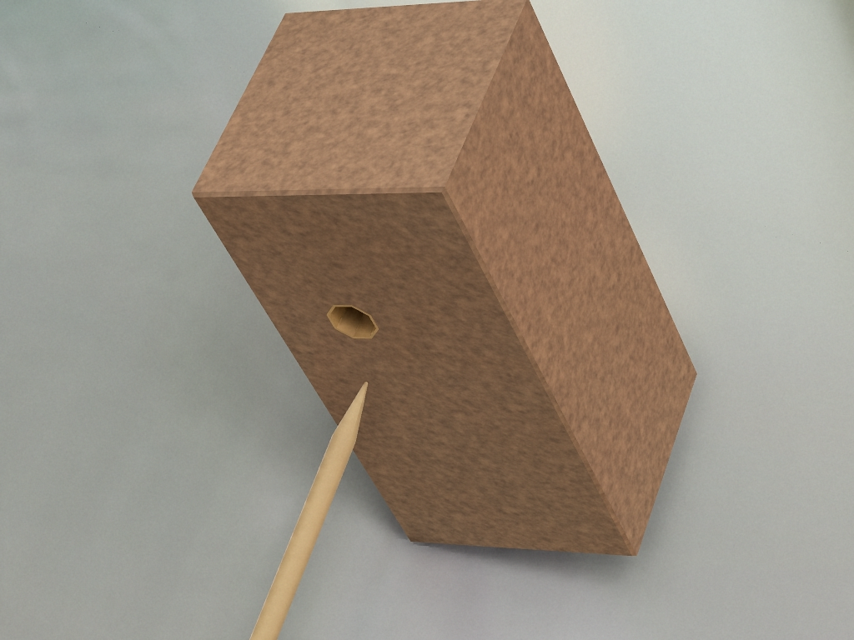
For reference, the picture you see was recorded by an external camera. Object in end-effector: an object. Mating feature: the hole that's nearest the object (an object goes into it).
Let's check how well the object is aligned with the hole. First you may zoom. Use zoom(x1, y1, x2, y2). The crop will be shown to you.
zoom(250, 250, 530, 530)
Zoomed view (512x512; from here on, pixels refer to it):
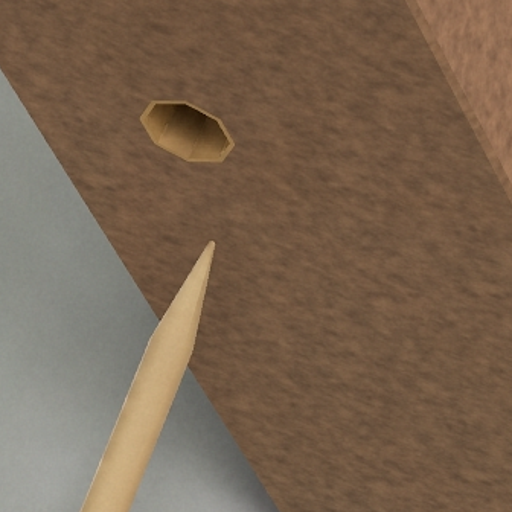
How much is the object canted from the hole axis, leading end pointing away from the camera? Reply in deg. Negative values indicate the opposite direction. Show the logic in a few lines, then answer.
Leading end at (212, 242)
20 mm back along its center line: (143, 414)
If it were straight, that would be at (140, 406)
The difference has a component of 7.2 px away from the camera
At about 5.26 px/mm, that's 7.2 / 5.26 = 1.4 mm
Its rear end leans asin(1.4 / 20) = 4° that way, so its leading end points toward the camera
=> -4
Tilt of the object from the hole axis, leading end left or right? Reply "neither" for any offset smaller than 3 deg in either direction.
neither
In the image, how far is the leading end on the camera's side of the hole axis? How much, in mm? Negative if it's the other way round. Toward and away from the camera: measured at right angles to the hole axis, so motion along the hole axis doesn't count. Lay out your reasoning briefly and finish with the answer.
Leading end at (212, 242), hole at (187, 131)
Gap along the axis ≈ 5.7 mm
Pushed straight in, it lands at (231, 197)
Its miss has a component of 42.5 px away from the camera
Scale that way ≈ 5.63 px/mm
Offset = 42.5 / 5.63 = 7.5 mm
=> -7.5
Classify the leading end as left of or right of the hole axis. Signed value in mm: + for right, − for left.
+6.6
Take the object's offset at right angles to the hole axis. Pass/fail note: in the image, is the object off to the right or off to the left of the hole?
Off to the right
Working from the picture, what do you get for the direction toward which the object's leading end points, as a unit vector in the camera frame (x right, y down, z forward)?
[0.31, -0.80, 0.51]
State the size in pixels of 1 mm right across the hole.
10.3
